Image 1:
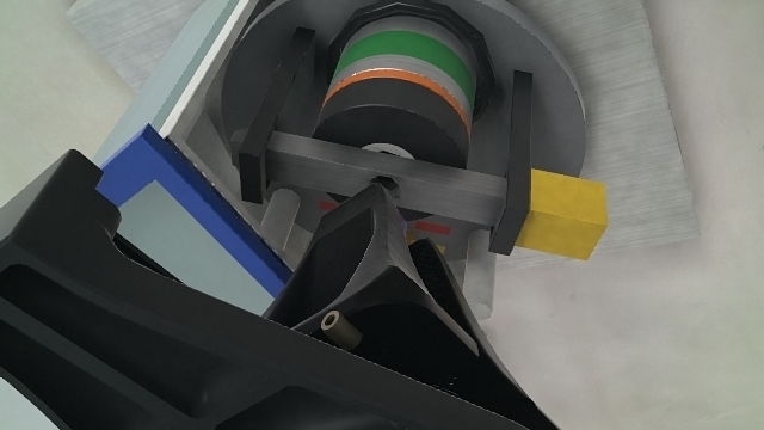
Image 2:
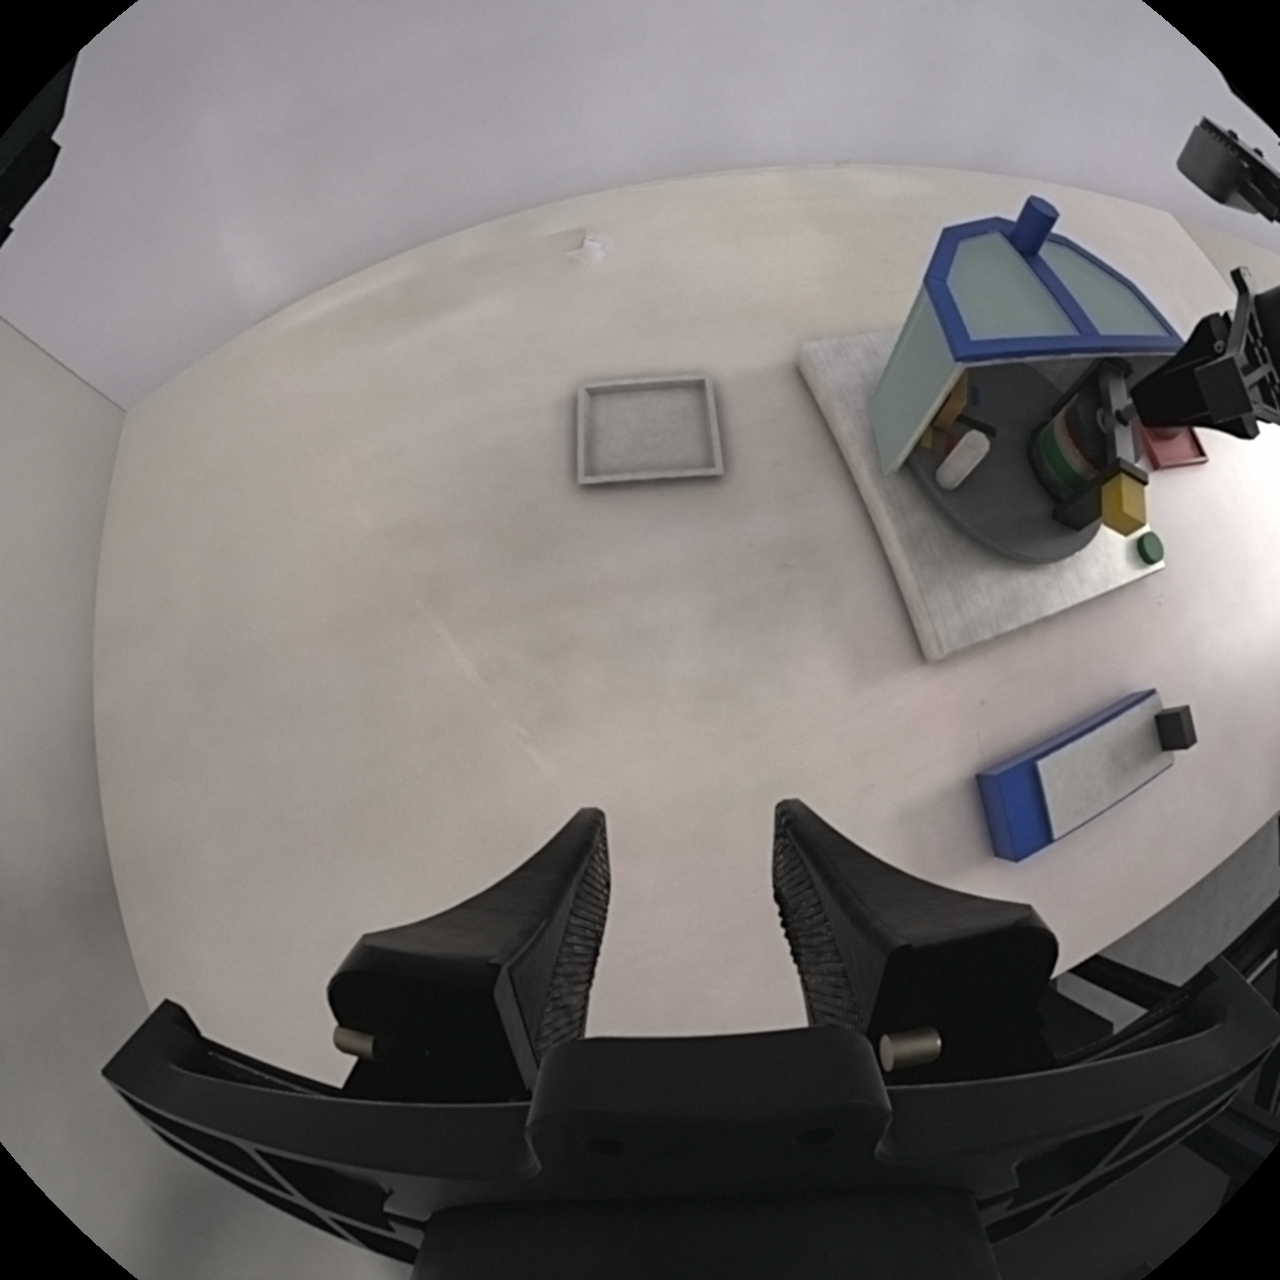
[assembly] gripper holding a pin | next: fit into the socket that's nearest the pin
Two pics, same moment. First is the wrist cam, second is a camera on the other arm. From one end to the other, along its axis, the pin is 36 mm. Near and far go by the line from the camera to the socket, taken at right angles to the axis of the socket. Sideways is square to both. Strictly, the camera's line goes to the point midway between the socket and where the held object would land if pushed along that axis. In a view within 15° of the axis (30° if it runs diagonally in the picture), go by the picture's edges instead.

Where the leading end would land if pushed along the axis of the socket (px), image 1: [383, 188]
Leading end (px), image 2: [1124, 416]
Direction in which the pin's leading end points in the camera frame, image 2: [-0.03, 0.11, 0.99]
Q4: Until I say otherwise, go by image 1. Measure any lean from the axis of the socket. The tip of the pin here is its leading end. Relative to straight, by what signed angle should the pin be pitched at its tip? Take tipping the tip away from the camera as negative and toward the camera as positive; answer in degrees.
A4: +8°
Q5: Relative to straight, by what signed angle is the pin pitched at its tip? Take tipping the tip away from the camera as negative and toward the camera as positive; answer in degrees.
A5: -8°
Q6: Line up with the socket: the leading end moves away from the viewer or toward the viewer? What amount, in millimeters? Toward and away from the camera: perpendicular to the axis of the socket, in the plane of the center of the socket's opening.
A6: Away, 0.2 mm
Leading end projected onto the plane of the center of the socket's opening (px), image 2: [1122, 418]
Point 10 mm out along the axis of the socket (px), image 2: [1131, 408]
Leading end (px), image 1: [382, 193]
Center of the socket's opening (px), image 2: [1121, 417]
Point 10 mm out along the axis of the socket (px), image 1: [377, 212]
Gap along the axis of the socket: 2.3 mm
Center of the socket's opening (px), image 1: [383, 189]
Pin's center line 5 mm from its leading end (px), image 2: [1130, 412]
